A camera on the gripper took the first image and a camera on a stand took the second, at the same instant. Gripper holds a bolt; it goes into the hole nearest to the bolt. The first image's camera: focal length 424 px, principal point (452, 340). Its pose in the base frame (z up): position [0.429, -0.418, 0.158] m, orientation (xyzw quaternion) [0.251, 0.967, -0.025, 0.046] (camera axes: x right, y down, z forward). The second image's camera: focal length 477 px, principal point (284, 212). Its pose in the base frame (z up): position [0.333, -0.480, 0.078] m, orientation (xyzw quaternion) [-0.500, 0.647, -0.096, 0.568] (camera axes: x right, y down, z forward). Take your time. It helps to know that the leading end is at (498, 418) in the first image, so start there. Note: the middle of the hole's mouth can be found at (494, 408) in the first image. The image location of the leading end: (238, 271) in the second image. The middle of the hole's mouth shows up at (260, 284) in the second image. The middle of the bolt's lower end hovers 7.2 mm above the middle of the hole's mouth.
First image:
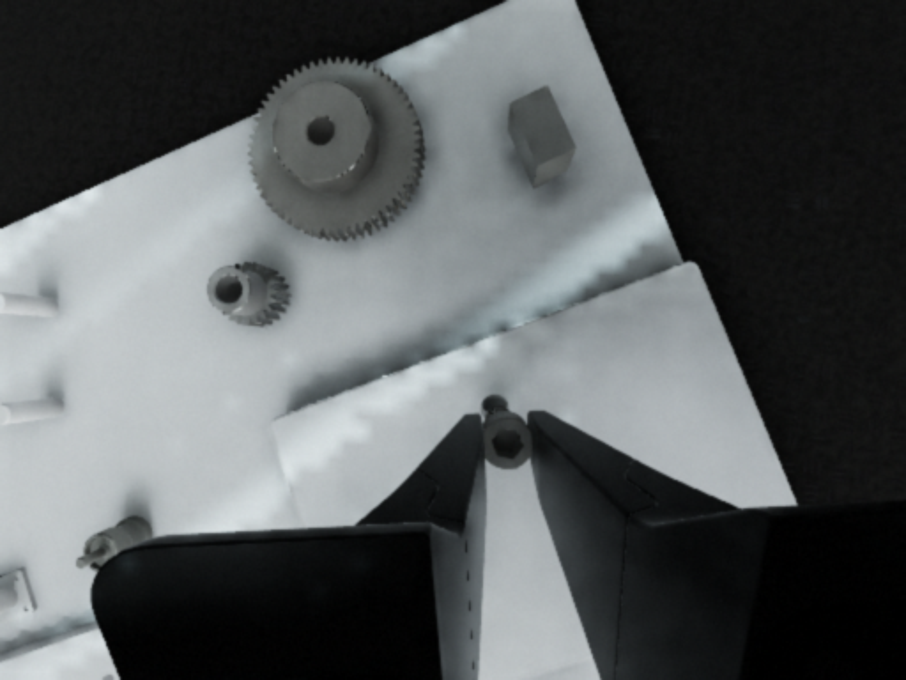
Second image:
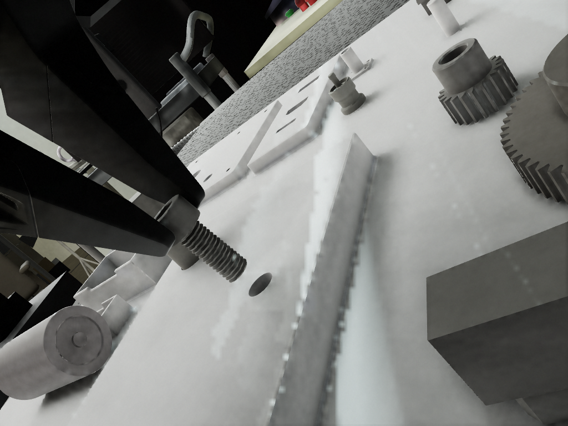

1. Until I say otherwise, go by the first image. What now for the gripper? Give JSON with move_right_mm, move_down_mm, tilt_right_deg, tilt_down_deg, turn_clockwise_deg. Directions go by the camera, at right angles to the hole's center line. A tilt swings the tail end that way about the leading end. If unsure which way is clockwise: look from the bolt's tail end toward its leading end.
{"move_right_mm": -1.0, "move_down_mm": -2.0, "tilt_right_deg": -4, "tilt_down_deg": -3, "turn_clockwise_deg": 0}
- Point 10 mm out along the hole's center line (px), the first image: (494, 412)
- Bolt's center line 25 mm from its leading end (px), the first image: (506, 440)
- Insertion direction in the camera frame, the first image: [0.10, 0.02, 0.99]
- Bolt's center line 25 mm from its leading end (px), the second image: (172, 218)
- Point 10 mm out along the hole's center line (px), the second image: (237, 262)
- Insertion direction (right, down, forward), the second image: [0.64, 0.69, 0.34]
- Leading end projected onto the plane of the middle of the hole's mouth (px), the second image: (254, 287)
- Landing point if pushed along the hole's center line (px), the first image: (497, 414)
